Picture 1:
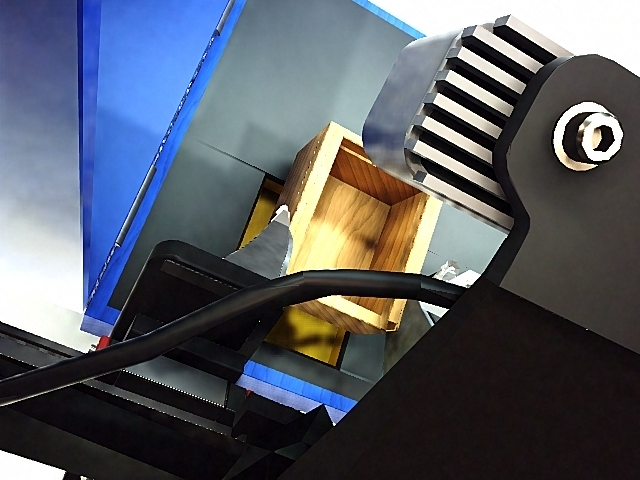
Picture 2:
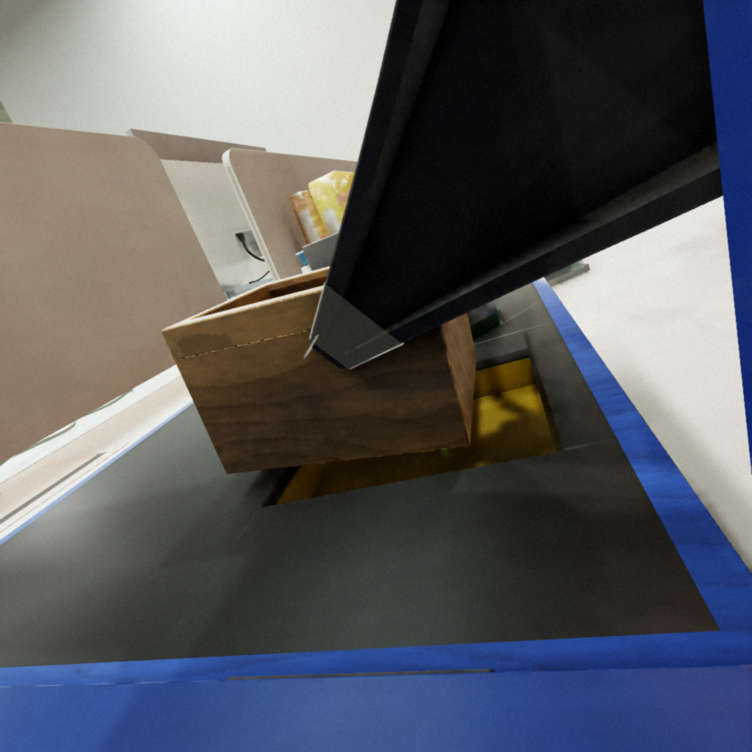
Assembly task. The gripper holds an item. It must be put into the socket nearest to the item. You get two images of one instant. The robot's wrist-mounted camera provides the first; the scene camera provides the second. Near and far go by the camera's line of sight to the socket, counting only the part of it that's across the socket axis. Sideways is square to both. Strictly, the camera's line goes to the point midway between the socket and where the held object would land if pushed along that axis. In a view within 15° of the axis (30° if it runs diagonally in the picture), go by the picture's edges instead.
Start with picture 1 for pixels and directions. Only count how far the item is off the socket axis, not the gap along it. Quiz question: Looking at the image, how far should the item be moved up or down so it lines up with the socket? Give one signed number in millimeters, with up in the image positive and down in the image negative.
-4.2 mm

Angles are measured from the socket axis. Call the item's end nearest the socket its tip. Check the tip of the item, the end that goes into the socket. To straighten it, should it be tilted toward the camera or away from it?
Toward the camera

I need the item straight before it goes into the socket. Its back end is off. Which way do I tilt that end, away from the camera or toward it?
Away from the camera.

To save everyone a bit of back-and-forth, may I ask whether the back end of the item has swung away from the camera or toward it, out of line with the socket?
Toward

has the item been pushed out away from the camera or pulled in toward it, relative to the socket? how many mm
pushed out away from the camera, 12.8 mm

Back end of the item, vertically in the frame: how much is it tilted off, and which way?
3.0°, down
